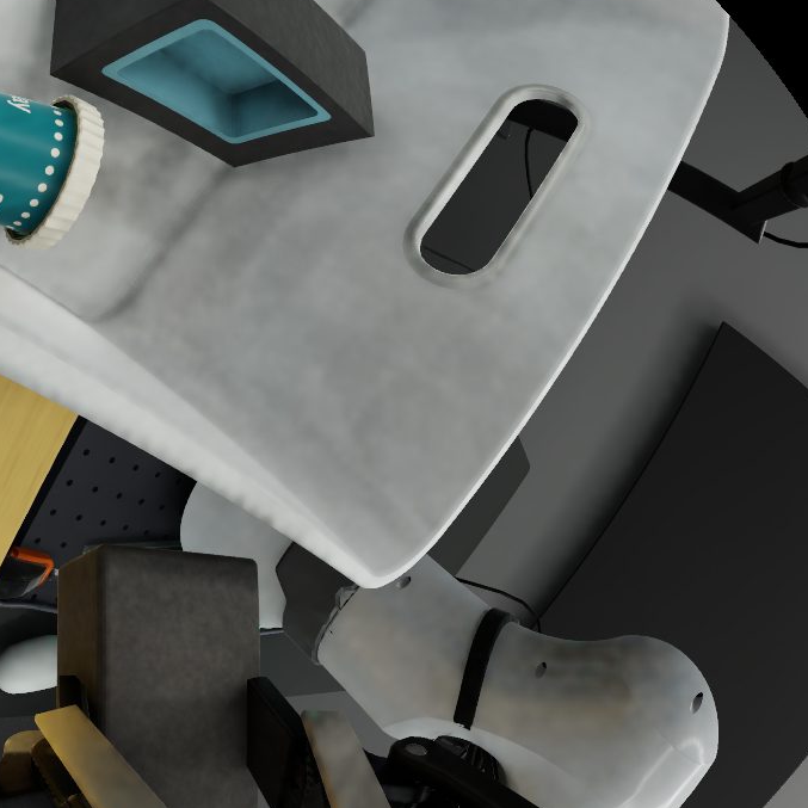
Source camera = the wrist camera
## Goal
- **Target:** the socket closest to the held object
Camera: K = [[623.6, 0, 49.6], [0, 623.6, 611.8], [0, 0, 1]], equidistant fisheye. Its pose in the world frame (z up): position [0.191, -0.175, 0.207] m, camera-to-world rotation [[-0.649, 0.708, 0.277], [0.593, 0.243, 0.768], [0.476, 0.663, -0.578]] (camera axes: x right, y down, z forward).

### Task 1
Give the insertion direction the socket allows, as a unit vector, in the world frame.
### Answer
[-0.79, -0.39, -0.46]
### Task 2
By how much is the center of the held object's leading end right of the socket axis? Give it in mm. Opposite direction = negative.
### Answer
-11.9
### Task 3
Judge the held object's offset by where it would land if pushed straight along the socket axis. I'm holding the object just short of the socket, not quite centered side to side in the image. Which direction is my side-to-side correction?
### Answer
Rightward.
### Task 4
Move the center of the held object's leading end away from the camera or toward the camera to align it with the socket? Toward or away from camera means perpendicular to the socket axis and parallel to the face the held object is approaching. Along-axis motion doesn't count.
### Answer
Toward
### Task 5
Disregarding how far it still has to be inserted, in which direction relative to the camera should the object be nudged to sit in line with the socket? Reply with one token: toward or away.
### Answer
toward
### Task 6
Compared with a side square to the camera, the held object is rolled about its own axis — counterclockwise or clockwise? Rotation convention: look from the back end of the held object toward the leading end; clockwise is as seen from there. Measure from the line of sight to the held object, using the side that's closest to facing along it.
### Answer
Clockwise
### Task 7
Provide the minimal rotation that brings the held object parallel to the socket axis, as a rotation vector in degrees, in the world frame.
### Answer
[-13, 16, 9]
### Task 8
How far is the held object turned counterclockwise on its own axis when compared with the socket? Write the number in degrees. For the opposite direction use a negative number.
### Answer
17
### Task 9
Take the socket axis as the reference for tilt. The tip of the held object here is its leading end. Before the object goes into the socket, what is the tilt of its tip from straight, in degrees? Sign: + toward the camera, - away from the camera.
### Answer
-21°
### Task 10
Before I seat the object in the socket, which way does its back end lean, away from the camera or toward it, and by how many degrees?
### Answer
Toward the camera, by 21 degrees.
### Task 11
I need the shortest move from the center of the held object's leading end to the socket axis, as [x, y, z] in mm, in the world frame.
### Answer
[-7.0, 0.5, 11.4]
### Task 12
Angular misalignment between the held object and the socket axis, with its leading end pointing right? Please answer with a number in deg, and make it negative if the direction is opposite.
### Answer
-8
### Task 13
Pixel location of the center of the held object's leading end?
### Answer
(157, 560)
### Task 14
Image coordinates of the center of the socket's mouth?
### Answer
(222, 90)
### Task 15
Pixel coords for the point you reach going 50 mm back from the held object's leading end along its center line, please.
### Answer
(159, 738)
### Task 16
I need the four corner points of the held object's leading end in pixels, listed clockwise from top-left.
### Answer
(56, 564), (101, 540), (260, 557), (198, 576)
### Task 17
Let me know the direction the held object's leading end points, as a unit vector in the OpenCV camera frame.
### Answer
[0.00, -0.99, 0.12]
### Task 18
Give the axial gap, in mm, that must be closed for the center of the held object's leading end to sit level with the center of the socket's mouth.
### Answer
143.3 mm
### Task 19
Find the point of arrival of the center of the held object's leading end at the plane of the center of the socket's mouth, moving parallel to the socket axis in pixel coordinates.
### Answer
(181, 98)
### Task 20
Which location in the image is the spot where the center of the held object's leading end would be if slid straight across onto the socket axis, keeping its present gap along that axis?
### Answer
(199, 568)
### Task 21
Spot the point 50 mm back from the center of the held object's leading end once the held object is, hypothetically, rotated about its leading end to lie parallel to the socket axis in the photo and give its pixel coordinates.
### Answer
(139, 722)
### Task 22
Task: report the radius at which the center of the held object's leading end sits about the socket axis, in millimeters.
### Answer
13.4 mm
